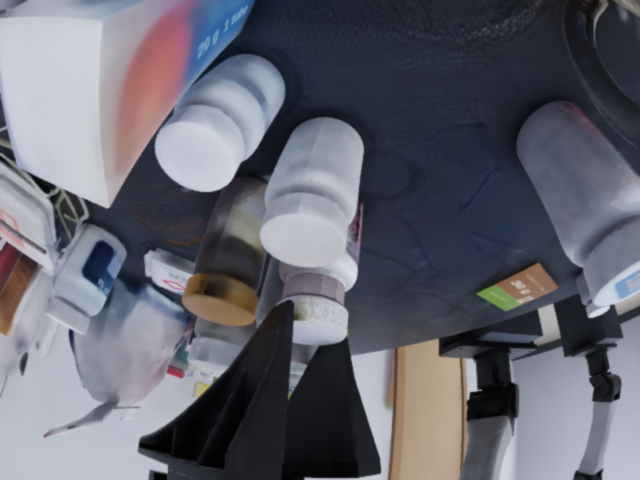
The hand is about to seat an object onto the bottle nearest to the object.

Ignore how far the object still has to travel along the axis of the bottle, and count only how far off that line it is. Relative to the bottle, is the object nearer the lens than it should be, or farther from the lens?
Farther
